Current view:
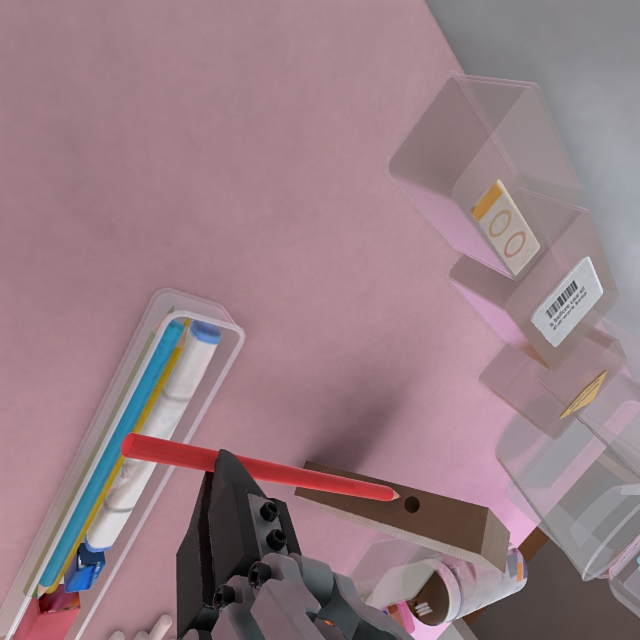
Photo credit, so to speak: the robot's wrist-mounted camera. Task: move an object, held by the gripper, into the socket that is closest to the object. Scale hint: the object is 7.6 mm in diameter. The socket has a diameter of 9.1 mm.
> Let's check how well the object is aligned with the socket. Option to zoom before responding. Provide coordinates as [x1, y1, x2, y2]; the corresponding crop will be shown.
[350, 460, 450, 560]
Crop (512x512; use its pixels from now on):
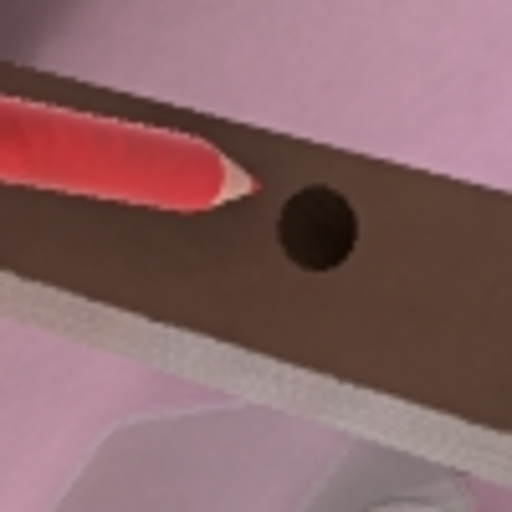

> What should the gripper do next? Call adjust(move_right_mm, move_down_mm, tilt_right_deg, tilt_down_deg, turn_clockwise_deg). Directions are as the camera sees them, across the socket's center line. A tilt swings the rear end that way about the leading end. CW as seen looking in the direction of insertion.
adjust(4.1, 3.3, 11, -8, 0)

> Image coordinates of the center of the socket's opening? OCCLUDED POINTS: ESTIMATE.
[317, 228]

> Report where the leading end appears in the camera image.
[257, 186]

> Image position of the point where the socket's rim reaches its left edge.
[277, 234]

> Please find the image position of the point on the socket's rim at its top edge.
[312, 185]

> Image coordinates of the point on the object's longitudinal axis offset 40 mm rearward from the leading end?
[50, 147]

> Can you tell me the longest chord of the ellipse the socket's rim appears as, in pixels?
87 px

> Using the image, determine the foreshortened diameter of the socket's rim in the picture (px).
79 px

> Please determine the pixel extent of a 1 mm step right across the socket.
8.7

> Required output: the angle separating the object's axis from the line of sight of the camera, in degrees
30 degrees

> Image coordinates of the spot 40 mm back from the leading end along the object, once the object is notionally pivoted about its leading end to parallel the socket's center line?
[111, 76]

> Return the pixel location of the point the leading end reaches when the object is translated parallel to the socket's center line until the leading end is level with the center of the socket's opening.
[278, 202]
